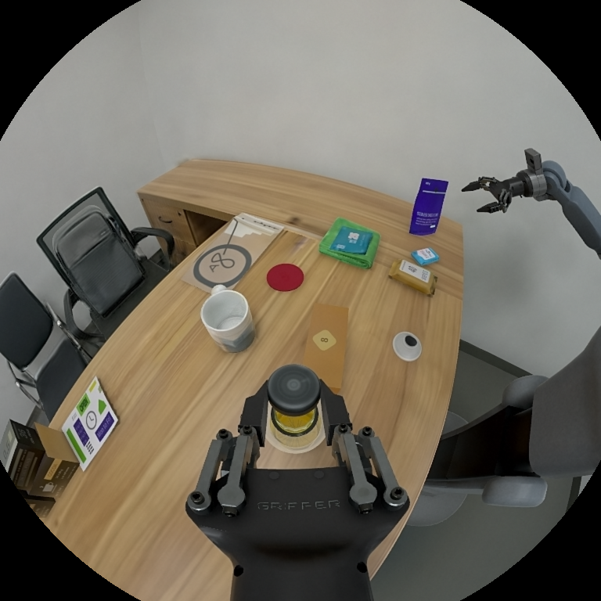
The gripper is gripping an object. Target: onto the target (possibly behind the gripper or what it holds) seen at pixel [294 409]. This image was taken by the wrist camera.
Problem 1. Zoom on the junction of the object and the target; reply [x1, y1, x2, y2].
[220, 340, 340, 460]
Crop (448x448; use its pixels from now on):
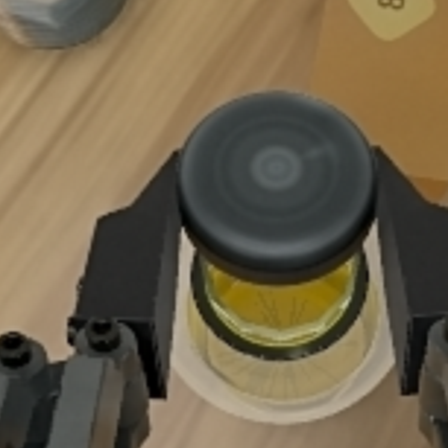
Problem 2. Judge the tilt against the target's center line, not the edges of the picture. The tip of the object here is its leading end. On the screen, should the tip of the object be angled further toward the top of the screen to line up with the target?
Yes
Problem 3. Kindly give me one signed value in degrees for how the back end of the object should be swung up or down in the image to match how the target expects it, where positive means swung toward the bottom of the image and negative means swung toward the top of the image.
+11°
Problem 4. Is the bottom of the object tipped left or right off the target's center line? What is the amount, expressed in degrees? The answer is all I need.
0°
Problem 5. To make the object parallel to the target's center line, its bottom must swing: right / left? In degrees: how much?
0°
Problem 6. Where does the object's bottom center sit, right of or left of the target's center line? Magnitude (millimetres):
0.4 mm left
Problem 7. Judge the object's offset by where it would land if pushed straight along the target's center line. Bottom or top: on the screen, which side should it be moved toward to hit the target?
bottom
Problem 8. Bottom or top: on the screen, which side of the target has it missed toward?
top
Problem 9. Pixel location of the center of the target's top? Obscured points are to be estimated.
[280, 260]
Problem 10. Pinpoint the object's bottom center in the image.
[277, 197]
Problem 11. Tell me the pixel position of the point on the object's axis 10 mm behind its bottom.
[276, 175]
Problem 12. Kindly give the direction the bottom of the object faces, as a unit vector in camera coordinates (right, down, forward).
[-0.01, 0.75, 0.66]
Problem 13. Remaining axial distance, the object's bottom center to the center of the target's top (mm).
Can't tell exactly when looking along the axis: roughly 5 to 26 mm. A side view would help.
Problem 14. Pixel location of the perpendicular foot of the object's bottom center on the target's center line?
[279, 244]
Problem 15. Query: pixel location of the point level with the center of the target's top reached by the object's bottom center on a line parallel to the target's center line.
[278, 217]
